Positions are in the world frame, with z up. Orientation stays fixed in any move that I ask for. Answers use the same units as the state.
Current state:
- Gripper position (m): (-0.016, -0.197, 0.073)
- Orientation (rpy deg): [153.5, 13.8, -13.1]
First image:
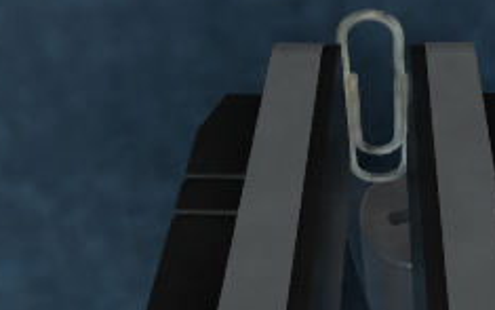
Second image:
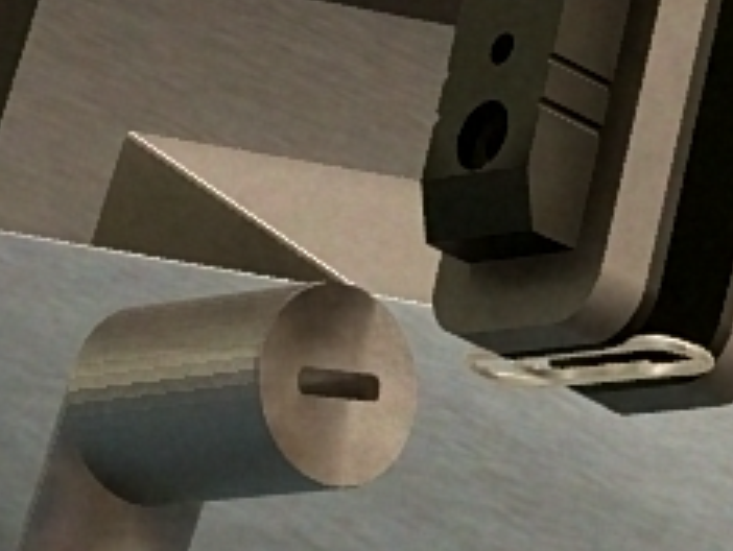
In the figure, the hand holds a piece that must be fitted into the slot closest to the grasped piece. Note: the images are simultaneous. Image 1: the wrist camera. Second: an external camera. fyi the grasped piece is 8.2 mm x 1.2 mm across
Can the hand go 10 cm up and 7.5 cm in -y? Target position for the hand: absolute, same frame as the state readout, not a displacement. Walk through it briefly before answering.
Now at (-0.016, -0.197, 0.073)
Move by (0.000, -0.075, 0.100)
x: -0.016 + 0.000 = -0.016
y: -0.197 - 0.075 = -0.272
z: 0.073 + 0.100 = 0.173
=> (-0.016, -0.272, 0.173)
